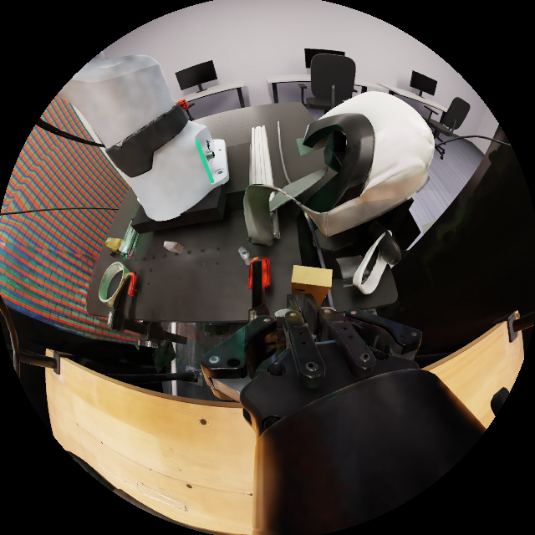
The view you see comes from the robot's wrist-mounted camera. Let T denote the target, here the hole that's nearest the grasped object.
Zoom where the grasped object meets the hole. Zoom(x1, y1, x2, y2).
zoom(260, 240, 360, 340)
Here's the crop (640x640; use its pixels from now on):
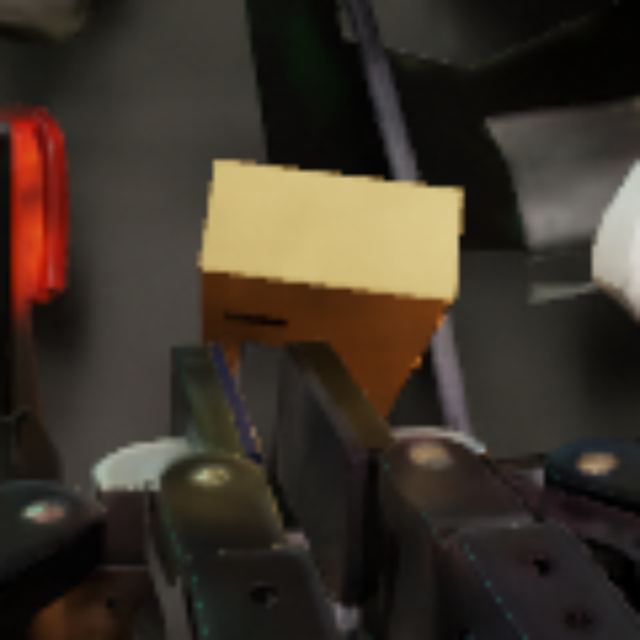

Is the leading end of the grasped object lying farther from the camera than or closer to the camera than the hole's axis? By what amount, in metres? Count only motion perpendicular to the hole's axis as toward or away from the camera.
Hard to tell from this view: probably between 0.005 m closer and 0.006 m farther. A closer look or another angle would help.

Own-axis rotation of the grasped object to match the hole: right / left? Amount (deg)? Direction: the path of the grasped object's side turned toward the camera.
Hard to tell from this view: probably between 50° left and 3° left. A closer look or another angle would help.

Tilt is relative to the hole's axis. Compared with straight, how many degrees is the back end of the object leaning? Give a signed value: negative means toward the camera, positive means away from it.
+13°

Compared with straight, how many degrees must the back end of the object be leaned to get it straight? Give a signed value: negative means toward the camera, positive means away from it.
-13°

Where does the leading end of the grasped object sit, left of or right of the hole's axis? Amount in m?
0.002 m right

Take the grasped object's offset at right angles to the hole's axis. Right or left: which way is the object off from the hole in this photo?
It's off to the right.
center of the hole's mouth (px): (255, 319)
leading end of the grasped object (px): (267, 344)
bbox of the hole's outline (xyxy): [224, 312, 287, 327]
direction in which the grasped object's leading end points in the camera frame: [0.20, -0.96, 0.18]
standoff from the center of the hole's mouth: 0.004 m
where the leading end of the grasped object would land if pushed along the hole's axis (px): (271, 318)
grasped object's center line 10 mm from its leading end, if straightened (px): (259, 408)
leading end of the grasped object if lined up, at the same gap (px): (252, 346)
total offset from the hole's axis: 0.003 m
